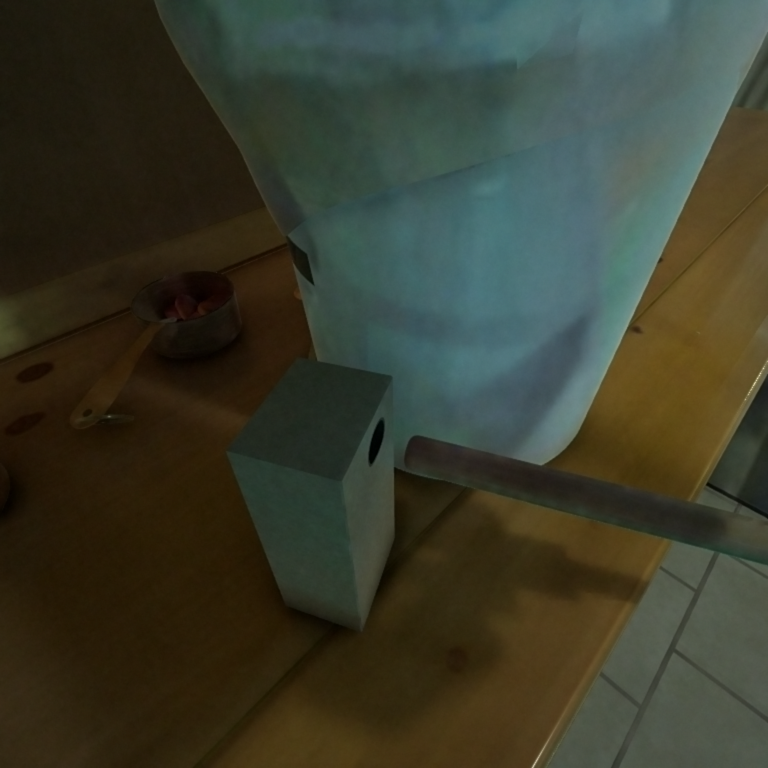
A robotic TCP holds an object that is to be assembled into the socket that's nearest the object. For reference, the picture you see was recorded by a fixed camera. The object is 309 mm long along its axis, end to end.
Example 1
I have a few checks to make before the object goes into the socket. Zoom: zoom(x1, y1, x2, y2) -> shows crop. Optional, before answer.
zoom(350, 390, 520, 560)
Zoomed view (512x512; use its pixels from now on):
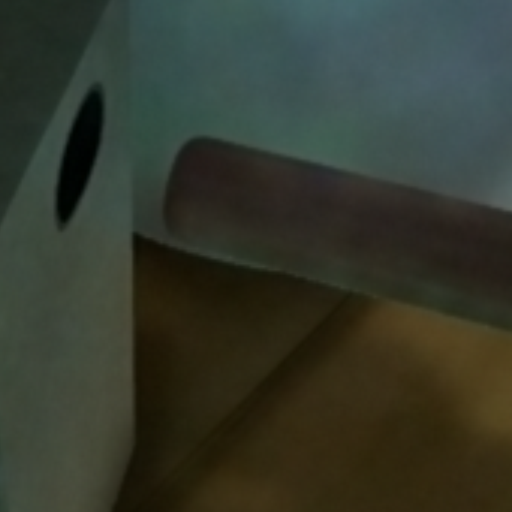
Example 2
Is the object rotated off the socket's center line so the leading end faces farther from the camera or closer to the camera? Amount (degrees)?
Closer, 6°
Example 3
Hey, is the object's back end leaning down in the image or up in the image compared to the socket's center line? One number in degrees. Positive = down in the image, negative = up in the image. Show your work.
Leading end at [167, 183]
20 mm back along its center line: [357, 229]
If it were straight, that would be at [358, 229]
The difference has a component of 0.6 px down in the image
At about 9.94 px/mm, that's 0.6 / 9.94 = 0.1 mm
Its back end leans asin(0.1 / 20) = 0° that way
Answer: 0
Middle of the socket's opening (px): [80, 156]
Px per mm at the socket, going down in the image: 9.5
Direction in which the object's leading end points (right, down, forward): [-0.96, -0.21, 0.16]
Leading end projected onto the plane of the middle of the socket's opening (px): [79, 161]
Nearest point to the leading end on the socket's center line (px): [169, 177]
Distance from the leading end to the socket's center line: 0.6 mm
